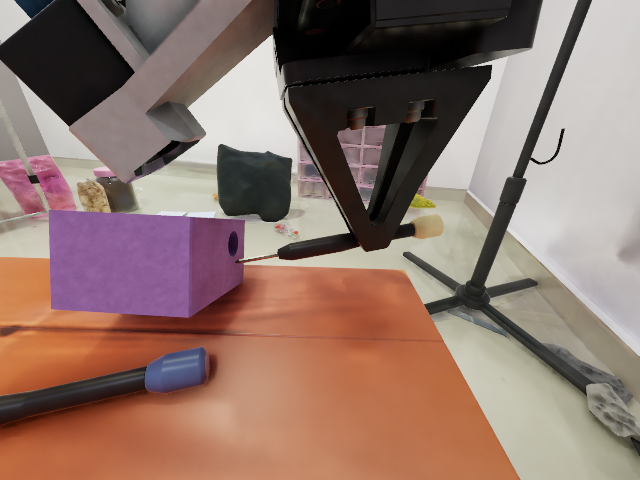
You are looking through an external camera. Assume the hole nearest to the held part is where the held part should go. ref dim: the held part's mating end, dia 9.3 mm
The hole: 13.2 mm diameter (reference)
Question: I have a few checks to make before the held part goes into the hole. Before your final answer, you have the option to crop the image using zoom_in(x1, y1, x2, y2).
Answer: zoom_in(200, 210, 300, 310)
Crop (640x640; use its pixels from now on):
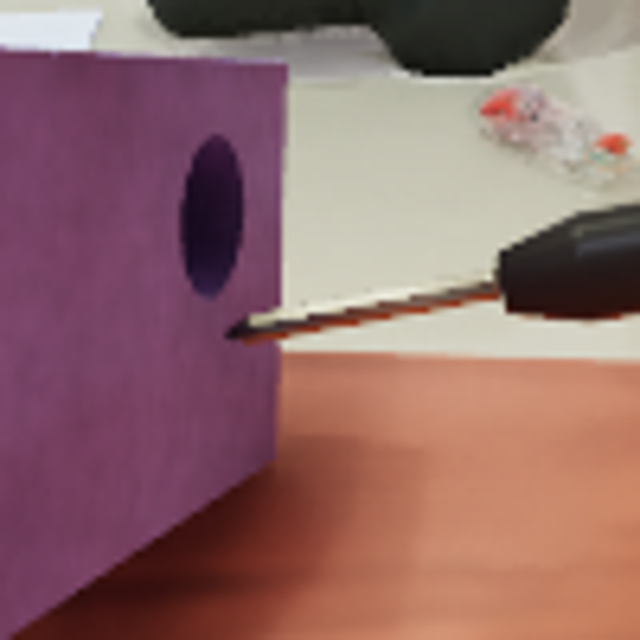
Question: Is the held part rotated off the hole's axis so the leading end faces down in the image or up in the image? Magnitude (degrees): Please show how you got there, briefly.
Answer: Leading end at (219, 335)
30 mm back along its center line: (594, 266)
If it were straight, that would be at (596, 355)
The difference has a component of 88.8 px up in the image
At about 12.55 px/mm, that's 88.8 / 12.55 = 7.1 mm
Its rear end leans asin(7.1 / 30) = 14° that way, so its leading end points down in the image
Final answer: Down, 14 degrees
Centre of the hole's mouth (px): (214, 216)
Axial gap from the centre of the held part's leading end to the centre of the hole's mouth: 1.4 mm
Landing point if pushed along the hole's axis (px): (202, 334)
